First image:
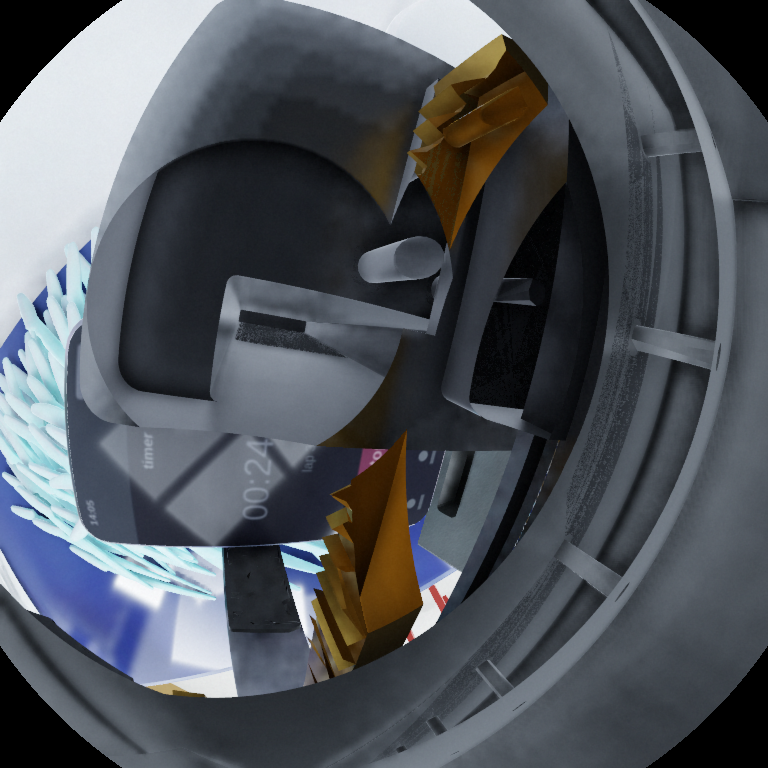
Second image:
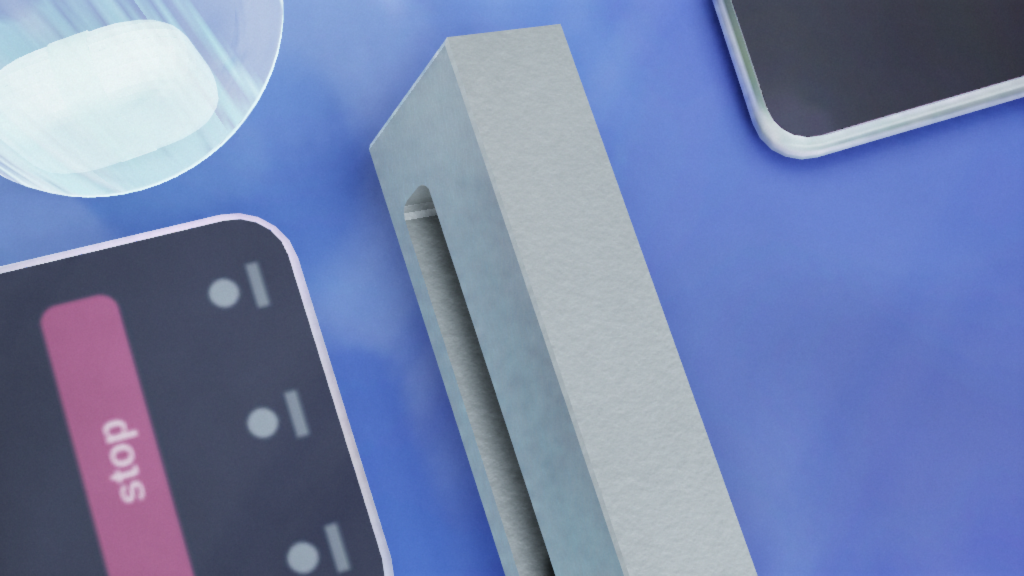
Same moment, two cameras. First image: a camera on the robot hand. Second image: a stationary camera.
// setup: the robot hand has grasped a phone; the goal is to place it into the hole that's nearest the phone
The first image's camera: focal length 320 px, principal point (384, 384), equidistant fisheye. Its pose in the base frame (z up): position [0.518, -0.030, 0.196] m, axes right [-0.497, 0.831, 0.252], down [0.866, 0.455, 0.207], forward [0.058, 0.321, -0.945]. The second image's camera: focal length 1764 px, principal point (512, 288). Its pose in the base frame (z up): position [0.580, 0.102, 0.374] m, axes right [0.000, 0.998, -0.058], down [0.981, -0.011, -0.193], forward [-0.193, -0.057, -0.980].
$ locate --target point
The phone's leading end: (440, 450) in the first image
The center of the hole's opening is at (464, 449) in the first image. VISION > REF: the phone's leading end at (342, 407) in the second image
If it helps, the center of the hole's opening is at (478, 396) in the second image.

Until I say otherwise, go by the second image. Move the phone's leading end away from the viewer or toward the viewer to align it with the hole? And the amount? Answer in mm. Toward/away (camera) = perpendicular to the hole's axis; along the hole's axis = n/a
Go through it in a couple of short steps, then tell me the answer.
The second image: leading end at (342, 407), hole at (478, 396)
The first image: leading end at (440, 450), hole at (464, 449)
Let g be the gap along the axis, d the offset away from the second image's camera, and s the offset downward in the second image
s ≈ -3.4 mm
In the second image it looks 23.8 mm out along the axis: 0.9 g + 0.43 d = 23.8
In the first image it looks -1.4 mm across the axis (down is positive): -0.66 d + 0.75 s = -1.4
Solving: g = 27.3 mm, d = -1.7 mm
=> away, 1.7 mm

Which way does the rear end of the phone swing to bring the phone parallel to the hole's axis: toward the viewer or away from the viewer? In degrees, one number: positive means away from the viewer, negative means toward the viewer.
-11

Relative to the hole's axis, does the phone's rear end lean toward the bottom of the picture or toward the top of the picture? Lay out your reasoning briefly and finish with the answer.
Leading end at (342, 407)
50 mm back along its center line: (56, 485)
If it were straight, that would be at (58, 469)
The difference has a component of 15.3 px toward the bottom of the picture
At about 6.09 px/mm, that's 15.3 / 6.09 = 2.5 mm
Its rear end leans asin(2.5 / 50) = 3° that way, so its leading end points toward the top of the picture
=> down

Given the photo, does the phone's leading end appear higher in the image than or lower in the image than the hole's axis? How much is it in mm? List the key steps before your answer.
Leading end at (342, 407), hole at (478, 396)
Gap along the axis ≈ 27.1 mm
Pushed straight in, it lands at (478, 377)
Its miss has a component of 18.6 px toward the top of the picture
Scale that way ≈ 5.49 px/mm
Offset = 18.6 / 5.49 = 3.4 mm
=> higher, 3.4 mm

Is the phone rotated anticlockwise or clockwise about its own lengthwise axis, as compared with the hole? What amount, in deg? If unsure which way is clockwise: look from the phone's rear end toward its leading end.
0°
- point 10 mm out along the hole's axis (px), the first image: (454, 451)
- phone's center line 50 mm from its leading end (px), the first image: (345, 453)
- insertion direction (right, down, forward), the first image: [0.71, 0.07, 0.70]
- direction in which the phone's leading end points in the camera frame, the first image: [0.83, 0.10, 0.55]
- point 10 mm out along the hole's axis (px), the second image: (430, 407)
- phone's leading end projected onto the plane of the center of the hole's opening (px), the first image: (469, 446)
